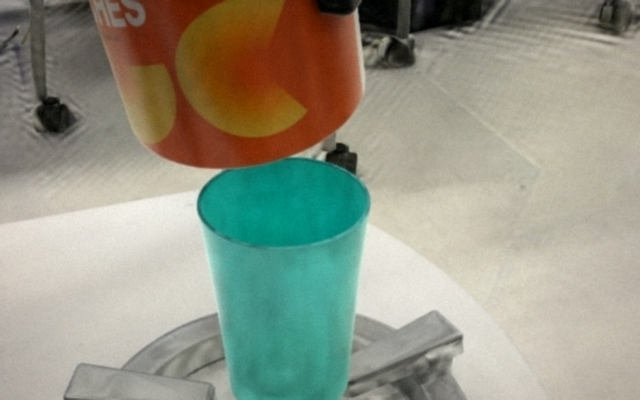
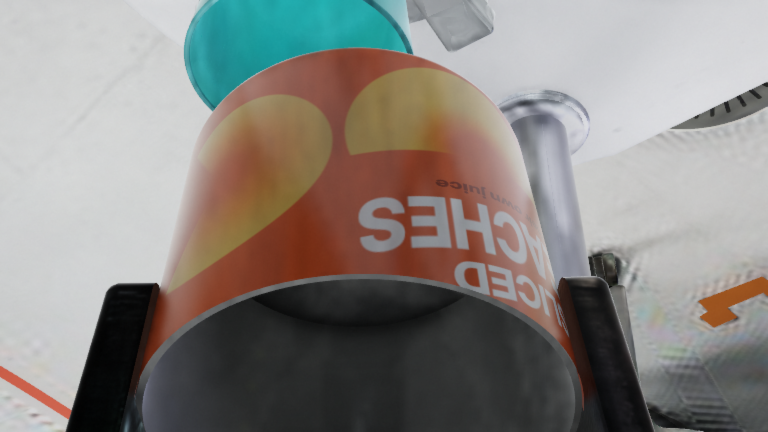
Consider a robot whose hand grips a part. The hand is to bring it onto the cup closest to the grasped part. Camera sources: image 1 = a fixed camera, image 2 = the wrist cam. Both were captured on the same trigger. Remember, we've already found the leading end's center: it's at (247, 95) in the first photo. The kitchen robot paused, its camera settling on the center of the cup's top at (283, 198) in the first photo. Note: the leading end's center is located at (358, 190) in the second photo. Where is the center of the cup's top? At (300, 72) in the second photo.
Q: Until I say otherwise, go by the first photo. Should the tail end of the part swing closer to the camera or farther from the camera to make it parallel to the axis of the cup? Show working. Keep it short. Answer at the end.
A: If it were straight, the part would be seen about 65° from end-on
It's seen about 56° from end-on
Its tail end leans 65 - 56 = 9° closer to the camera, so its leading end points farther from the camera
Answer: farther
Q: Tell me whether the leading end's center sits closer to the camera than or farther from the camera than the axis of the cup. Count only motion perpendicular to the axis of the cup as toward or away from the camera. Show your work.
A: The first photo: leading end at (247, 95), cup at (283, 198)
The second photo: leading end at (358, 190), cup at (300, 72)
Let g be the gap along the axis, d the offset away from the first photo's camera, and s the offset to the right in the first photo
s ≈ -9.0 mm
In the first photo it looks 28.5 mm out along the axis: 0.85 g + 0.53 d + 0.01 s = 28.5
In the second photo it looks 14.1 mm across the axis (right is positive): 0.59 d - 0.8 s = 14.1
Solving: g = 26.3 mm, d = 11.7 mm
Answer: farther
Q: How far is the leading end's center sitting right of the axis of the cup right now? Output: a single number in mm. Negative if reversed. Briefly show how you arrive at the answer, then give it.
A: Leading end at (247, 95), cup at (283, 198)
Gap along the axis ≈ 26.6 mm
Pushed straight on, it lands at (251, 178)
Its miss has a component of 31.6 px left
Scale that way ≈ 3.52 px/mm
Offset = 31.6 / 3.52 = 9.0 mm
Answer: -9.0
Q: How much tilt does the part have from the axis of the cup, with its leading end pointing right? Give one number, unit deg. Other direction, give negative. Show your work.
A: Leading end at (247, 95)
20 mm back along its center line: (233, 32)
If it were straight, that would be at (244, 25)
The difference has a component of 10.6 px left
At about 3.85 px/mm, that's 10.6 / 3.85 = 2.8 mm
Its tail end leans asin(2.8 / 20) = 8° that way, so its leading end points right
Answer: +8
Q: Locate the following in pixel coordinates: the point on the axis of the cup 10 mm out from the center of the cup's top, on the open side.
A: (283, 167)
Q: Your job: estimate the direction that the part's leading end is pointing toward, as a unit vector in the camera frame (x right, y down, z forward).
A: [0.13, 0.74, 0.66]
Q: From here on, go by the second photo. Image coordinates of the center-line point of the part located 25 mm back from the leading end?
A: (359, 281)
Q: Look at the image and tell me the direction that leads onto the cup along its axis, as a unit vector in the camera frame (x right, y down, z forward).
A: [0.02, -0.80, 0.60]
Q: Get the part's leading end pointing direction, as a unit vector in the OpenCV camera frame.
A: [-0.03, -0.66, 0.75]
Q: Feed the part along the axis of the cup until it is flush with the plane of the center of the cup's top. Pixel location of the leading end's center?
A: (363, 94)
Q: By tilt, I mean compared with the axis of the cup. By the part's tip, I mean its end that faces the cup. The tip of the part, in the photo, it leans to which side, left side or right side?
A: left
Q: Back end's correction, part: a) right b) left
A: b
